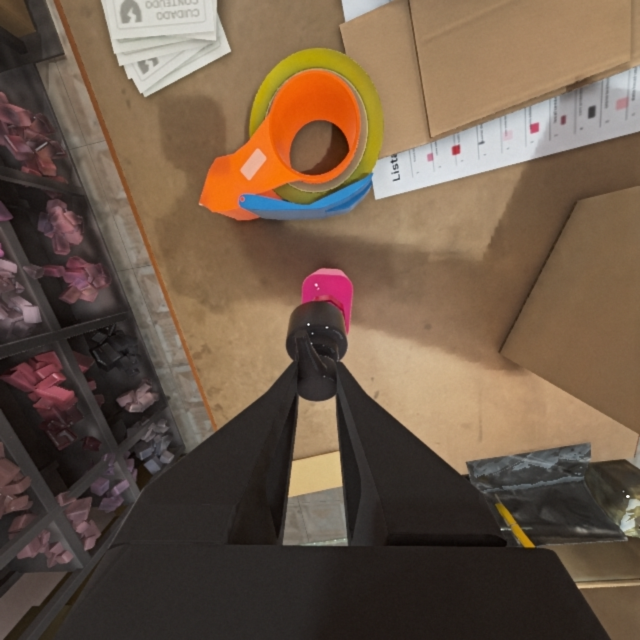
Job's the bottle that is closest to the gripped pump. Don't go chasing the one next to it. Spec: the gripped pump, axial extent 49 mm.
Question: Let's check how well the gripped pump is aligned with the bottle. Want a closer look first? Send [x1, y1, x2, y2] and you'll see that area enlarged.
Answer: [240, 240, 410, 410]
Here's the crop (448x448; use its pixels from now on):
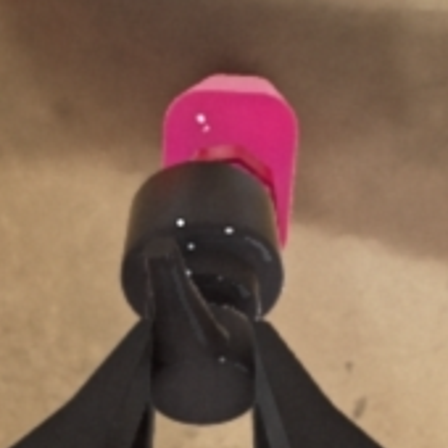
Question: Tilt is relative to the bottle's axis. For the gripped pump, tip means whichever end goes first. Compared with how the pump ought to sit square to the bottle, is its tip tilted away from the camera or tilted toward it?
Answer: Toward it
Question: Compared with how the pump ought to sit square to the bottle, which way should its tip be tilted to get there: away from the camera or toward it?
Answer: Away from the camera
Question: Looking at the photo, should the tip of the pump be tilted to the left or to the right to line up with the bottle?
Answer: To the right.
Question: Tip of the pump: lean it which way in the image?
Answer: Right
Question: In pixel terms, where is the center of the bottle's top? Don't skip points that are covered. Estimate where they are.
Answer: [222, 212]
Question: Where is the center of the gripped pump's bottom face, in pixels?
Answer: [202, 221]
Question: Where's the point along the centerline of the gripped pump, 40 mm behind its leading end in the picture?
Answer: [203, 353]
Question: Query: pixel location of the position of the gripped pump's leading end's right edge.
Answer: [273, 230]
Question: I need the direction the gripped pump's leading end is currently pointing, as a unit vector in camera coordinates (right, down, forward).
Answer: [-0.02, -0.60, 0.80]
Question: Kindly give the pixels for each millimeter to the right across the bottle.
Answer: 3.9
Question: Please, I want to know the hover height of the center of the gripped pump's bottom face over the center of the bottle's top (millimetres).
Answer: 9.1 mm
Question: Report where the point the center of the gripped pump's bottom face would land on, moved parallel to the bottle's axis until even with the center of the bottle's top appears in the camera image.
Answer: [204, 211]
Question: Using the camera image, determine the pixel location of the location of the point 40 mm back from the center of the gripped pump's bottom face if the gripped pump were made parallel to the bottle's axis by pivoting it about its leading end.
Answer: [184, 287]
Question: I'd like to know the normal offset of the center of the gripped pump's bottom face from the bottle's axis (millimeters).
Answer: 4.6 mm
